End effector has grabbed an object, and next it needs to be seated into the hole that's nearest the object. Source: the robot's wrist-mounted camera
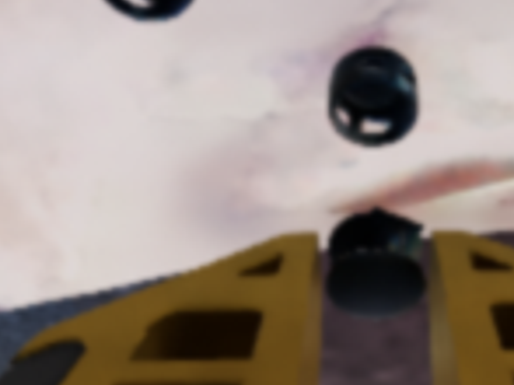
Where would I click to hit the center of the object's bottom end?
(375, 242)

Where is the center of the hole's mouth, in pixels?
(373, 114)

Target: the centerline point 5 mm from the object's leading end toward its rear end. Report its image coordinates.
(375, 273)

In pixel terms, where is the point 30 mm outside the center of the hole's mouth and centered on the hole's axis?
(374, 255)

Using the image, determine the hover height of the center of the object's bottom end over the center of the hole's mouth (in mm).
29.1 mm

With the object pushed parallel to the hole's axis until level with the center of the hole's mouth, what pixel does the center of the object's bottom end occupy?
(374, 107)

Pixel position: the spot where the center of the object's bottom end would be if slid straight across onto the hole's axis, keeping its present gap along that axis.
(374, 250)

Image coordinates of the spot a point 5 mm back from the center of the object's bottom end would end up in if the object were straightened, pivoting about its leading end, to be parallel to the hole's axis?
(375, 273)

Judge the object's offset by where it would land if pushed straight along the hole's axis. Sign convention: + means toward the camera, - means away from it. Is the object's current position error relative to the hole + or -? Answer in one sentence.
The error is +.

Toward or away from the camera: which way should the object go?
Away from the camera
